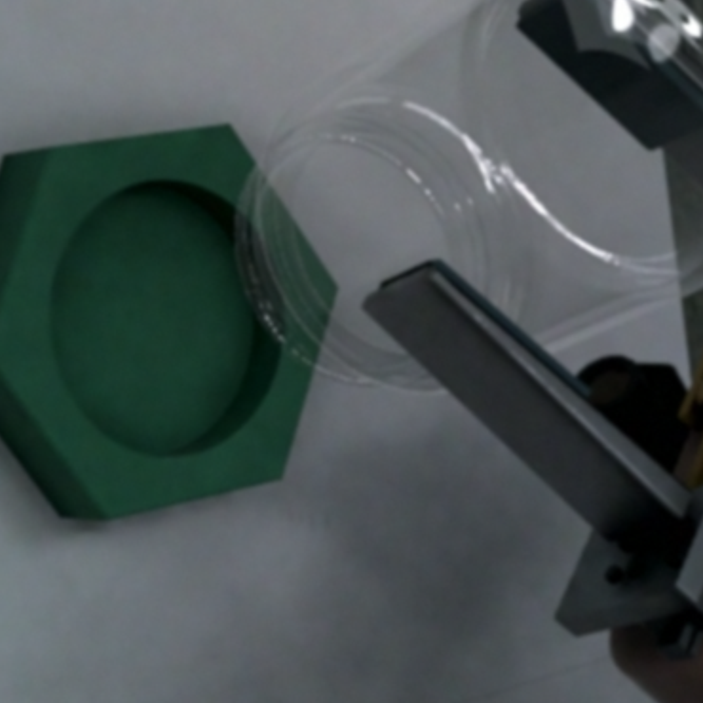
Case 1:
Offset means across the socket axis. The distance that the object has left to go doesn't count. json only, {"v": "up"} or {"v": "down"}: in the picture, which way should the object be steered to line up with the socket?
{"v": "down"}
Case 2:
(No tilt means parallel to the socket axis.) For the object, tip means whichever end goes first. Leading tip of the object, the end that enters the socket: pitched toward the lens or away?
Away
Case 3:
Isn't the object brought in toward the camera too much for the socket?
No
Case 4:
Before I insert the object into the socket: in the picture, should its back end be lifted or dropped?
Dropped
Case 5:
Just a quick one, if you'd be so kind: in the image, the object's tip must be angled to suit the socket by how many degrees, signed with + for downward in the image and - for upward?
-14°
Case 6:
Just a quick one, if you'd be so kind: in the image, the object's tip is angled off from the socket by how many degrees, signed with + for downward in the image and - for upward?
+14°
